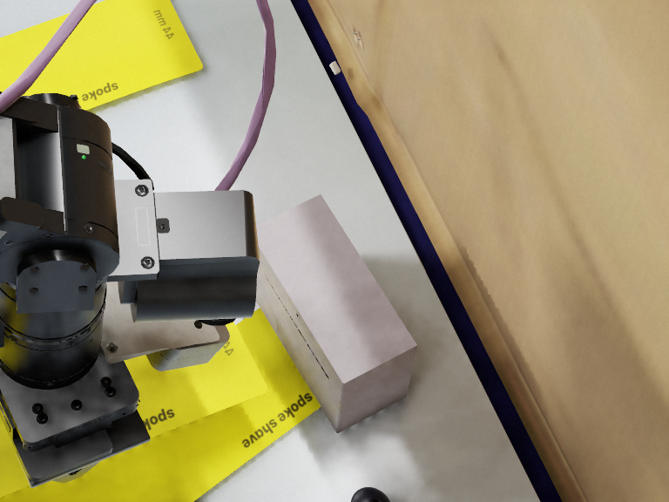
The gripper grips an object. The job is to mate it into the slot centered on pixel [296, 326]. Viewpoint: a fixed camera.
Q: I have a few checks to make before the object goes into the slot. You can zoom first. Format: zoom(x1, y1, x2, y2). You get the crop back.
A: zoom(50, 130, 360, 440)
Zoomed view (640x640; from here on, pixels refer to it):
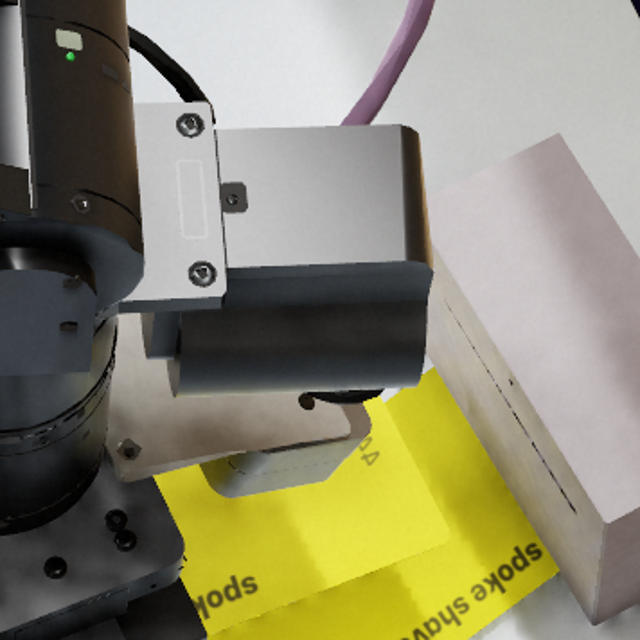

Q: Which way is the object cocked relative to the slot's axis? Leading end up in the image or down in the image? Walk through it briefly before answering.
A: Leading end at (397, 430)
50 mm back along its center line: (238, 491)
If it were straight, that would be at (242, 508)
The difference has a component of 17.7 px up in the image
At about 3.54 px/mm, that's 17.7 / 3.54 = 5.0 mm
Its rear end leans asin(5.0 / 50) = 6° that way, so its leading end points down in the image
=> Down

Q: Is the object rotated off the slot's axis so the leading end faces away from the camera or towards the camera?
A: Away

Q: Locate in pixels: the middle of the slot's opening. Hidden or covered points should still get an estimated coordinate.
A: (509, 406)

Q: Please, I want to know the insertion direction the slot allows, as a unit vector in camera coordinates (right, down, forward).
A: [0.86, -0.43, 0.25]

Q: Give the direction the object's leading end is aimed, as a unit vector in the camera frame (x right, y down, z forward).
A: [0.88, -0.33, 0.34]

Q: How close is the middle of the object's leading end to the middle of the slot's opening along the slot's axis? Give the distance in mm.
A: 29.0 mm

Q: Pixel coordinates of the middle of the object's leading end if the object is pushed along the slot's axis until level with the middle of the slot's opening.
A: (486, 385)

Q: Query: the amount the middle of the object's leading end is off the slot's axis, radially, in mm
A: 17.2
